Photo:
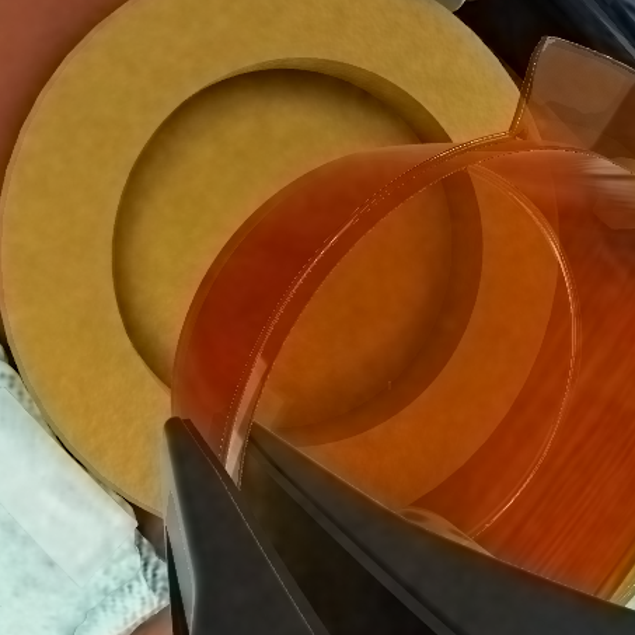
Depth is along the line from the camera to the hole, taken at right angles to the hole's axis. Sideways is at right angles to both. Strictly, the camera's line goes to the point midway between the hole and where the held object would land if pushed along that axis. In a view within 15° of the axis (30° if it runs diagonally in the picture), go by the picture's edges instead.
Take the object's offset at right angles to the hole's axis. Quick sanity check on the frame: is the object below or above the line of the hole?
Below

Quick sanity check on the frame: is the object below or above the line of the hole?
Below

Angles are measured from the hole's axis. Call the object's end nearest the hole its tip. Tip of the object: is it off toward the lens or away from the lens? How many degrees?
Toward the lens, 4°

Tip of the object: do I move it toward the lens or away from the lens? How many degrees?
Away from the lens, 4°

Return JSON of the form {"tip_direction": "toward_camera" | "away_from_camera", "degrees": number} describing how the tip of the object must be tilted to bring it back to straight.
{"tip_direction": "away_from_camera", "degrees": 4}

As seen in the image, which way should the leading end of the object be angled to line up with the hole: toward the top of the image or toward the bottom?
bottom

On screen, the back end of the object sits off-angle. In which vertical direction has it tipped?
Down

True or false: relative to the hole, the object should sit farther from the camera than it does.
False

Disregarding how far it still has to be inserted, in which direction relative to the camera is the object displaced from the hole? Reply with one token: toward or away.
away

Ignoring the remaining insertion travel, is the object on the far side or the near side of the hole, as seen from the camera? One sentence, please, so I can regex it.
It is on the far side.
